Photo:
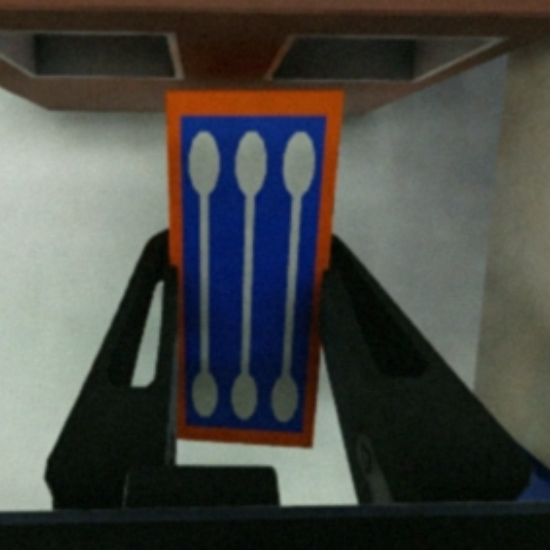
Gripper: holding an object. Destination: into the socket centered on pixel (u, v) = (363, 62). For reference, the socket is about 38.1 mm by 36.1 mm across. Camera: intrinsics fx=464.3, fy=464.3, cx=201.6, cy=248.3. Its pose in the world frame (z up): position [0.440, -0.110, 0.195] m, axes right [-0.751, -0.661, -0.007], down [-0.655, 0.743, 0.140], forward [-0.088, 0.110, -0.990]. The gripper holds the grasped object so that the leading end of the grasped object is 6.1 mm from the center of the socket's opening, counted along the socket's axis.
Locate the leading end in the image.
(252, 90)
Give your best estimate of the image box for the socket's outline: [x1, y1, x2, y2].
[269, 37, 495, 80]
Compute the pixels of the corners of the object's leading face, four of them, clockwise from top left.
(165, 90), (344, 89), (320, 90), (186, 91)
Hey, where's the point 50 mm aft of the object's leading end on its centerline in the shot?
(247, 285)
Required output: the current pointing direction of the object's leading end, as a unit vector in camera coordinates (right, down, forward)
[0.00, -0.95, -0.31]
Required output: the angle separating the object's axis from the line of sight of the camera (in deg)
90 degrees
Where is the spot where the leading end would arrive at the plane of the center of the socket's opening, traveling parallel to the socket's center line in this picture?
(253, 63)
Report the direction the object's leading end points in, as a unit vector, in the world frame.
[0.65, -0.74, 0.18]
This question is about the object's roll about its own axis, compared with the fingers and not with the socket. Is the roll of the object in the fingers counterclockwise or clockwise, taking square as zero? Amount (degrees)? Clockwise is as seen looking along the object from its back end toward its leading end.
Counterclockwise, 7 degrees
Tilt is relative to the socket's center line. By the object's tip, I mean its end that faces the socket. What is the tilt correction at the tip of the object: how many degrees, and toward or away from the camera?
10° away from the camera
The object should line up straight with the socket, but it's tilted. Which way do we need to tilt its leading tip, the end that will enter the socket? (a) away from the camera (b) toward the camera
a
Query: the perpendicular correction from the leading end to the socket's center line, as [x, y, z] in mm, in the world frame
[-19.1, -16.3, 2.0]
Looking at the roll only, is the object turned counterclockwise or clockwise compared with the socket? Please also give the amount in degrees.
Counterclockwise, 5 degrees
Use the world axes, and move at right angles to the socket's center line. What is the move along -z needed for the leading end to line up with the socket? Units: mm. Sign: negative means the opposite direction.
-2.0
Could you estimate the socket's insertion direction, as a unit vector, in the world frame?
[0.65, -0.76, 0.00]
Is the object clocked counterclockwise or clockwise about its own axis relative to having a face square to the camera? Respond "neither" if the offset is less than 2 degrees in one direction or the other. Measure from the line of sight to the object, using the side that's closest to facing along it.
neither
